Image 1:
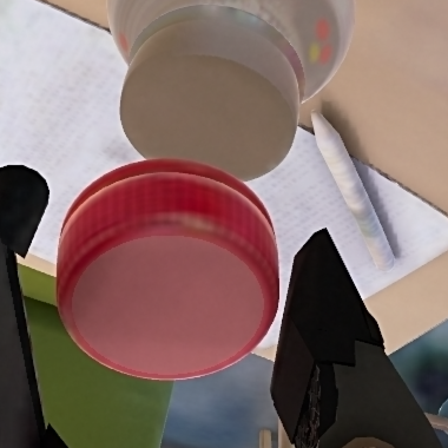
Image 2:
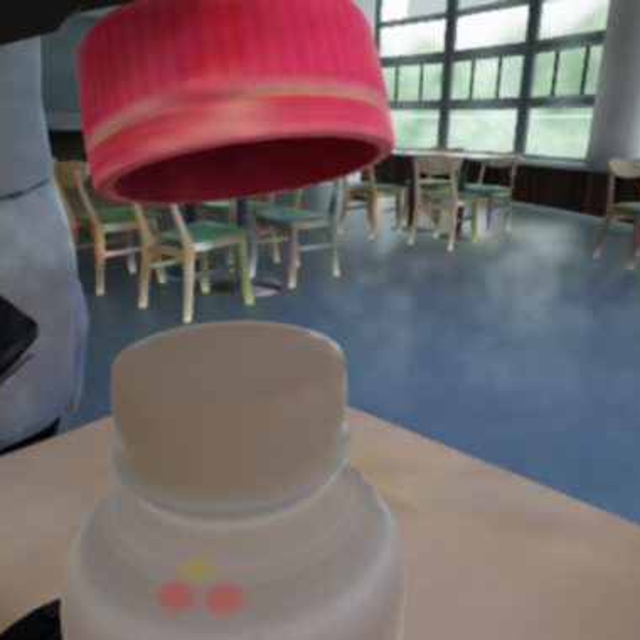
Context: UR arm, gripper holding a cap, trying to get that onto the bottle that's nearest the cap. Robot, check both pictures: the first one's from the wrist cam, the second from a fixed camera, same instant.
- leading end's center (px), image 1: [167, 248]
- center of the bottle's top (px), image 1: [206, 125]
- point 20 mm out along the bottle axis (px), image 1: [191, 195]
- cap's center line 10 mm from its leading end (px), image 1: [167, 282]
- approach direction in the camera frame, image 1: [0.20, -0.85, 0.49]
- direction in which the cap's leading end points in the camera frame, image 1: [0.02, -0.72, 0.69]
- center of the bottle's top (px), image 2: [231, 355]
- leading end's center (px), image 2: [249, 174]
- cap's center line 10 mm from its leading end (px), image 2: [237, 102]
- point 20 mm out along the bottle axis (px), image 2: [225, 234]
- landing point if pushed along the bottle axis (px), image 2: [256, 366]
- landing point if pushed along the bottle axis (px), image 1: [191, 142]
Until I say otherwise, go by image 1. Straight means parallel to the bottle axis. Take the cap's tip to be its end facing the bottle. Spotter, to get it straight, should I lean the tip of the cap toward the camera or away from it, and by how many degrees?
Toward the camera, 15°
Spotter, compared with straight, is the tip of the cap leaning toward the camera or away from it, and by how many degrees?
Away from the camera, 15°
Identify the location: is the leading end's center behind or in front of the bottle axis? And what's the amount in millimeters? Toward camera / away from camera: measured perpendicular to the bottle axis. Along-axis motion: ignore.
6.0 mm behind
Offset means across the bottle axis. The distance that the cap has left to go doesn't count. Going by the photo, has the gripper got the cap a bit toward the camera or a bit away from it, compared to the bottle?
A bit away from the camera, 6.0 mm.
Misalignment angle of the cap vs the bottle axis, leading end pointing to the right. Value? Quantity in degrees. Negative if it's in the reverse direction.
-8
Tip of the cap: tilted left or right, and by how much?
Left by 8°
